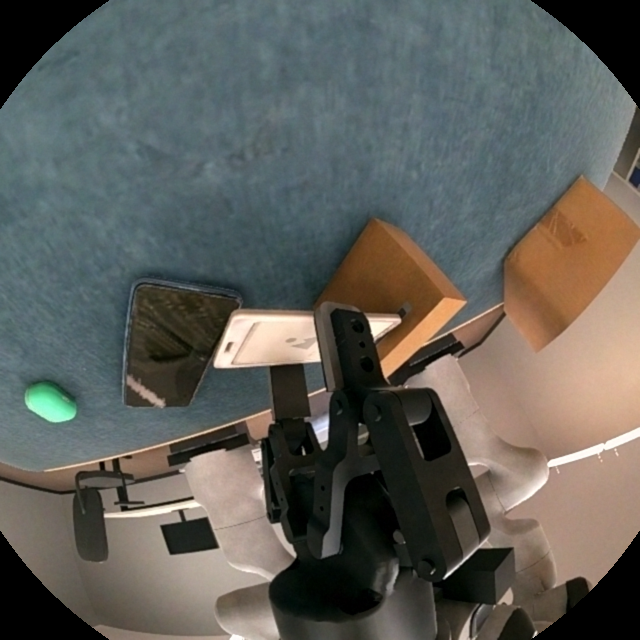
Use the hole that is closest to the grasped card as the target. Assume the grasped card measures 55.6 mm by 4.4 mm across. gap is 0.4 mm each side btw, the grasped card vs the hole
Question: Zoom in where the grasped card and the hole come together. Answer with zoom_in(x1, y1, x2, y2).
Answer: zoom_in(150, 190, 440, 480)
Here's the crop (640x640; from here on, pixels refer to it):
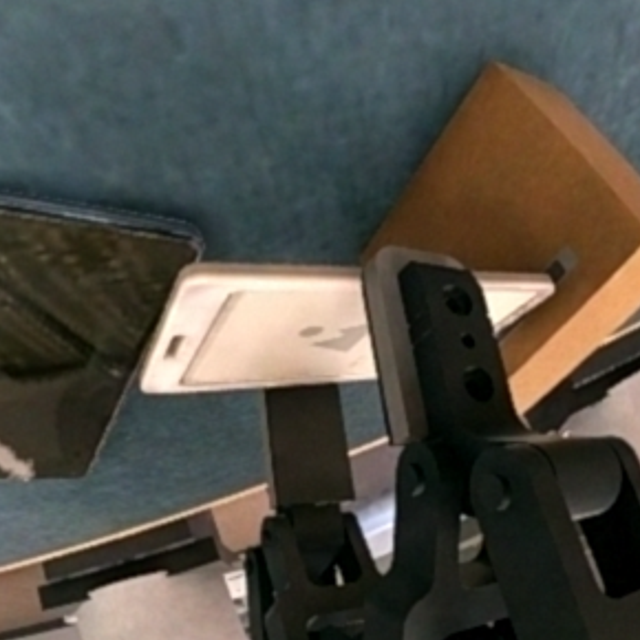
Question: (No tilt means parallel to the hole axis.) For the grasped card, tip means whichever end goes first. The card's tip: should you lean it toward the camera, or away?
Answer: away
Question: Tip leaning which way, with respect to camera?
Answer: Toward the camera.
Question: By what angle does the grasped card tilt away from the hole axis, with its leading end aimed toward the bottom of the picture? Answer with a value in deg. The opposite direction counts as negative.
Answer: +0.5
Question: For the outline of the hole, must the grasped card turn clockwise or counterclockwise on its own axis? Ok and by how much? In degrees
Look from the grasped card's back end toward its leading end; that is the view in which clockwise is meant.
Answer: 11.6 deg counterclockwise
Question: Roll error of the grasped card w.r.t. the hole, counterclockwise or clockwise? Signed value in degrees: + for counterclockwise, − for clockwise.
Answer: -11.6
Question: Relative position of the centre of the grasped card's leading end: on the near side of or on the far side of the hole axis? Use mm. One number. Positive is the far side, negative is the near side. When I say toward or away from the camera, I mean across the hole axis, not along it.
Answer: +0.9
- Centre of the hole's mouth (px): (501, 330)
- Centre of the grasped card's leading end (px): (491, 328)
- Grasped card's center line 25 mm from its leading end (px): (423, 331)
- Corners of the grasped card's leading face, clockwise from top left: (437, 359), (551, 275), (558, 289), (441, 371)
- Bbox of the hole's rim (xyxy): [445, 257, 567, 390]
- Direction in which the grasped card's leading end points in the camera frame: [0.84, 0.01, 0.54]
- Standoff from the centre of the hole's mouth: 3.1 mm
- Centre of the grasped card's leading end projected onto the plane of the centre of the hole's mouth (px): (498, 328)
